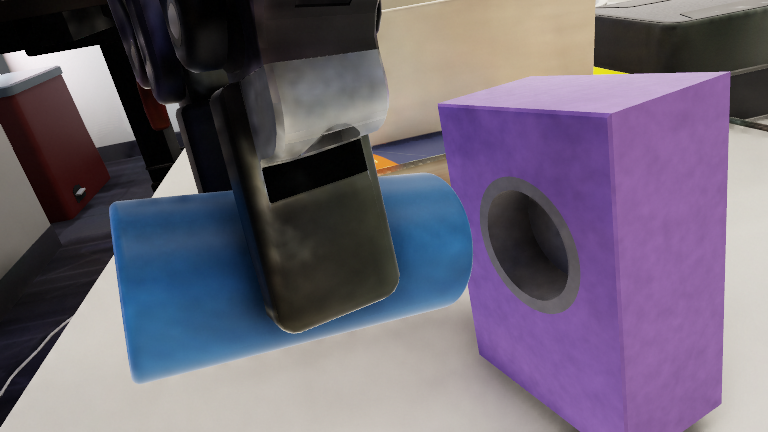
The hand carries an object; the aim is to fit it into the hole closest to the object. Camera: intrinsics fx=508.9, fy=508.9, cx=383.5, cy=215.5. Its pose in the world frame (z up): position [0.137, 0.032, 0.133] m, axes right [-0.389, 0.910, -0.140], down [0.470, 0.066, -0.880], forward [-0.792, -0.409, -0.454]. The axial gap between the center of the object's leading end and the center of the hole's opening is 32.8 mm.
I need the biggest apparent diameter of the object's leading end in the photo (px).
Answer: 136
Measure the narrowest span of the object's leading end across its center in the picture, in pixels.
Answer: 76
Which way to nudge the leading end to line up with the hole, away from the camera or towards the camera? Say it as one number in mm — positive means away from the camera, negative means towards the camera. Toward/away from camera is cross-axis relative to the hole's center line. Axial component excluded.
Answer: 18.1
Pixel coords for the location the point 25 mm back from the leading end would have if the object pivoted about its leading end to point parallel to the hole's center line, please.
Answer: (326, 282)
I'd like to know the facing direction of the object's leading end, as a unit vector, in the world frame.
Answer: [-0.77, 0.59, -0.24]
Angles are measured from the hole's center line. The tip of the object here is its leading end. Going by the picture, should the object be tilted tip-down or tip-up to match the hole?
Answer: tip-up
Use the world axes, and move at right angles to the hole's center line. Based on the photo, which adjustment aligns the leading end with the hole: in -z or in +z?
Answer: -z
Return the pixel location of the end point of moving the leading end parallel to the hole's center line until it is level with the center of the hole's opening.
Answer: (547, 193)
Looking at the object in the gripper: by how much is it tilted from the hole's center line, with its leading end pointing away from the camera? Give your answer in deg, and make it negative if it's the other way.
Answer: 9.9
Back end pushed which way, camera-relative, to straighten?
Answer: Away from the camera.
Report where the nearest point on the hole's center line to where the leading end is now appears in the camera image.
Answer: (420, 291)
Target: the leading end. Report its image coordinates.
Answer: (432, 239)
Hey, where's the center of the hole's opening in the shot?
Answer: (524, 245)
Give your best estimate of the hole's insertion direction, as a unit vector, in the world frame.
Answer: [-0.78, 0.63, 0.00]
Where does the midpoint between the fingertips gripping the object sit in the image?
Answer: (298, 288)
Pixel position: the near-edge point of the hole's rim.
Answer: (559, 233)
